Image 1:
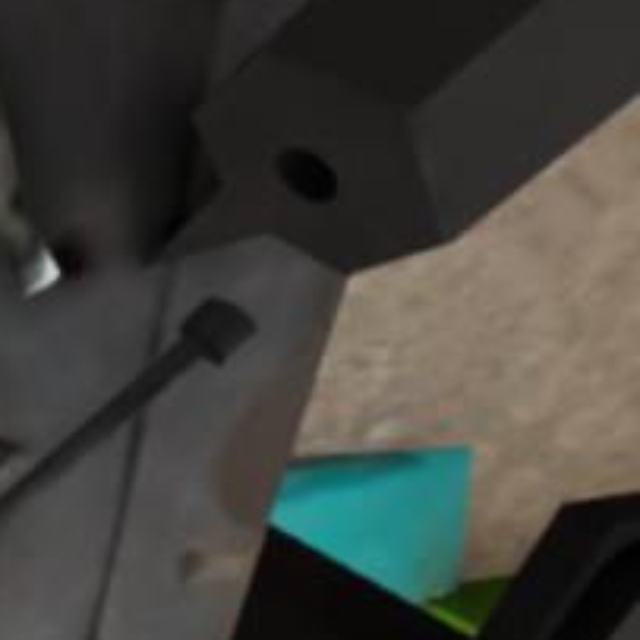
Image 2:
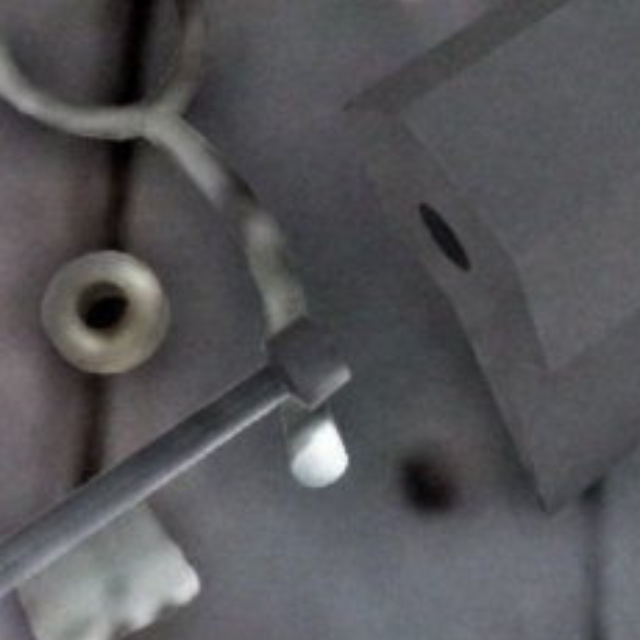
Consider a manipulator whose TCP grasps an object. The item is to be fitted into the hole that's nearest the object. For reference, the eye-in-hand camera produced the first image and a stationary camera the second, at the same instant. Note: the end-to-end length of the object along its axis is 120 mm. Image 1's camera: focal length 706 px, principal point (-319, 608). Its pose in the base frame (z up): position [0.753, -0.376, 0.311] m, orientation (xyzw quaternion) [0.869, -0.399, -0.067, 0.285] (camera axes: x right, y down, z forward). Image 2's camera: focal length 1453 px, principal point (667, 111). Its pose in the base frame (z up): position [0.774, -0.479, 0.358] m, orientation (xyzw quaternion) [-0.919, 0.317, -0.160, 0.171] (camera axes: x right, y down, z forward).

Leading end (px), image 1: (231, 314)
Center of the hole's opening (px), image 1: (305, 175)
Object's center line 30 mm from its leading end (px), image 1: (34, 489)
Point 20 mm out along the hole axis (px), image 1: (157, 306)
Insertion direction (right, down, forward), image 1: [0.67, -0.65, -0.34]
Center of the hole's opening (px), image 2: (443, 236)
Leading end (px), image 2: (326, 344)
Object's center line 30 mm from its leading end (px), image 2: (19, 559)
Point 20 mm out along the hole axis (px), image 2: (273, 355)
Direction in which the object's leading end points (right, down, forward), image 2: [0.74, -0.52, 0.44]
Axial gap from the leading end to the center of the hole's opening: 16.4 mm
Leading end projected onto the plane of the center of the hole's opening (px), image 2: (470, 243)
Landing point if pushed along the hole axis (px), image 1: (363, 202)

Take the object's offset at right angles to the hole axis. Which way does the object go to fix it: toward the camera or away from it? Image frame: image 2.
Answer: Away from the camera, 7.3 mm.

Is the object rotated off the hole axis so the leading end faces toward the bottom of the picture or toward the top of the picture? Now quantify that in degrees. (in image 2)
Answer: 0°

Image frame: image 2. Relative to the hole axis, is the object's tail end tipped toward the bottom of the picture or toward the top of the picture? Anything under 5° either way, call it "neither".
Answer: neither

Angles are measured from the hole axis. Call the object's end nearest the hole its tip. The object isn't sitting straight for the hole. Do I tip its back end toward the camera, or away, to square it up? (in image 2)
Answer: Away

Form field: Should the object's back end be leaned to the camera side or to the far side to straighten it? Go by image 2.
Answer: The back end should be leaned 2° to the far side.
